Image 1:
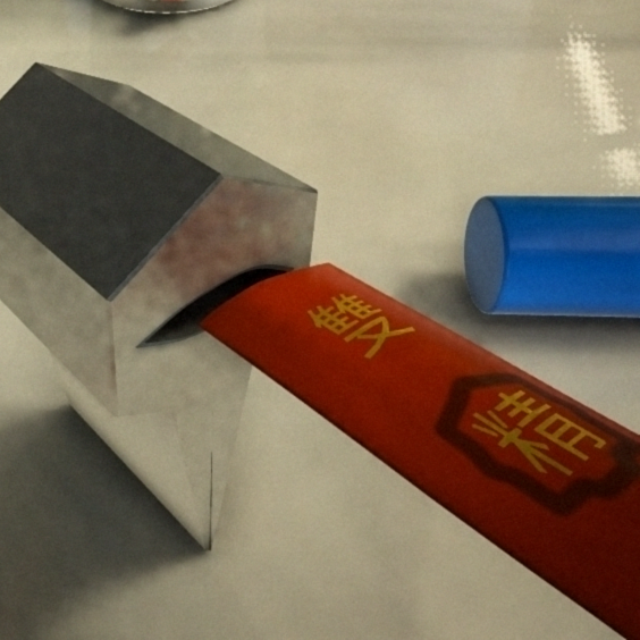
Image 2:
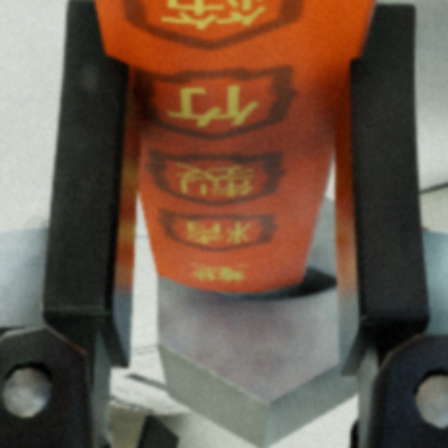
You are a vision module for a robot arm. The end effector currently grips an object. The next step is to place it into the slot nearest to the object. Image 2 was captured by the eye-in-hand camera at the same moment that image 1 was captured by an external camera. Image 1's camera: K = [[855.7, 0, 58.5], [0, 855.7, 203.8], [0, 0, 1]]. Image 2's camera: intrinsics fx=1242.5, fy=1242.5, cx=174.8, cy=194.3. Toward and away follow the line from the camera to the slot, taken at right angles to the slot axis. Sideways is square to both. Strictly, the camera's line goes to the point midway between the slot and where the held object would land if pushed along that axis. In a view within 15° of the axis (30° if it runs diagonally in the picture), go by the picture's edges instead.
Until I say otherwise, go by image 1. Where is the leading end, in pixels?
[263, 290]
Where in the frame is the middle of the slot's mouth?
[219, 303]
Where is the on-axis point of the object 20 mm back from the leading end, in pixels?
[368, 357]
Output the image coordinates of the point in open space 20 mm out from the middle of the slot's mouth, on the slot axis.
[319, 379]
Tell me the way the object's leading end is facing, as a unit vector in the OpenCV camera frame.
[-0.54, -0.38, 0.75]
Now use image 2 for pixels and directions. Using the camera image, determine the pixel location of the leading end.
[229, 279]
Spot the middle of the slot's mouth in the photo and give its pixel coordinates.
[266, 280]
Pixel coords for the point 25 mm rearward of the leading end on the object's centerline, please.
[230, 244]
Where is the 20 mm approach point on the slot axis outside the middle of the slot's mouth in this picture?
[270, 246]
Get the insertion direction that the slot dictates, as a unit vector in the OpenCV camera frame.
[0.04, 0.36, 0.93]
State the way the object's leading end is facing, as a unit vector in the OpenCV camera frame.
[0.04, 0.29, 0.96]
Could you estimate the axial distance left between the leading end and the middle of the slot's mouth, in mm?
2.3
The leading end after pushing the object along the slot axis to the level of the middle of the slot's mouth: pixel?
[229, 282]
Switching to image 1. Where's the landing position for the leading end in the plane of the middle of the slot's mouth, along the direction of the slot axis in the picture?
[252, 282]
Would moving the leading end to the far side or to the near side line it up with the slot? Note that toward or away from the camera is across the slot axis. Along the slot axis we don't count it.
near side
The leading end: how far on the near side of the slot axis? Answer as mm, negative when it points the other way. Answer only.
-4.0
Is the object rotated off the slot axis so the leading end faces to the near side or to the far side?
far side
